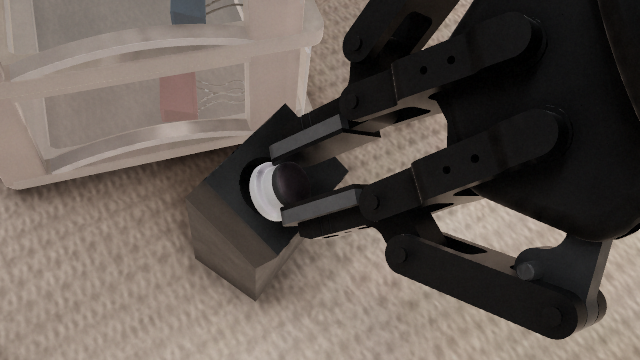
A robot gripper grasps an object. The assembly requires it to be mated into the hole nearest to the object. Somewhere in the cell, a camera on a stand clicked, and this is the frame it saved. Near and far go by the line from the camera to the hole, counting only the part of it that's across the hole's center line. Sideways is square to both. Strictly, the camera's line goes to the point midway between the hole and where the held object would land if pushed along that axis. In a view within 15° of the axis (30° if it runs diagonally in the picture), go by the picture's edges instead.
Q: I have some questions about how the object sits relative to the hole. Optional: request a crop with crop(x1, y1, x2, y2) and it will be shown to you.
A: crop(170, 110, 340, 280)
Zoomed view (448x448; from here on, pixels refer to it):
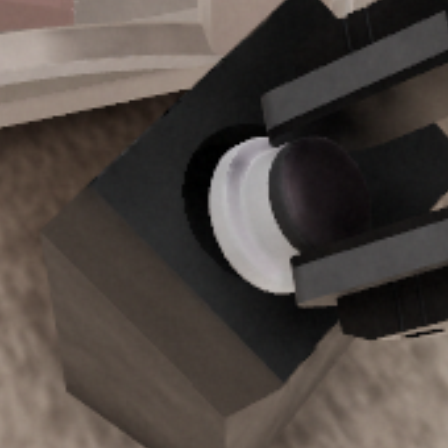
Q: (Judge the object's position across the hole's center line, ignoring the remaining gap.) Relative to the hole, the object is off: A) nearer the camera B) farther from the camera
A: A
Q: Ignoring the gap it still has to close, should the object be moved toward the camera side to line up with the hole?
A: No
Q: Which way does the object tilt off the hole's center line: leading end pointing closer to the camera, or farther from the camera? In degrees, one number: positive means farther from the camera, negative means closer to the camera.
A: -12
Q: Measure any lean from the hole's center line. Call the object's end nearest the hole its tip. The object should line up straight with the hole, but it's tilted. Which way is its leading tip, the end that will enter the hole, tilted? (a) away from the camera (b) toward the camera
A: b
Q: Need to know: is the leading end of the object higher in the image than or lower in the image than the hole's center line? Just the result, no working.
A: Lower
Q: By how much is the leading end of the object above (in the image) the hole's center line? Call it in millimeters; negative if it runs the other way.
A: -2.1
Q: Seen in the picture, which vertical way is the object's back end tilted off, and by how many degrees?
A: Down, 11°
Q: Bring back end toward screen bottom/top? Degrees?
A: Toward screen top, 11°
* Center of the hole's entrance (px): [262, 203]
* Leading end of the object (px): [265, 218]
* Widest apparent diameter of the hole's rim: 172 px
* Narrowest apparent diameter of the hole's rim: 143 px
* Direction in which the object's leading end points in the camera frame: [-0.73, 0.27, 0.63]
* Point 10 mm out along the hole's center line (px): [292, 181]
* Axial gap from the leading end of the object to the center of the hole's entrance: 4.3 mm
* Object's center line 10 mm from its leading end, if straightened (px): [296, 195]
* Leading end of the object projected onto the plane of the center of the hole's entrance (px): [252, 227]
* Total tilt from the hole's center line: 17°
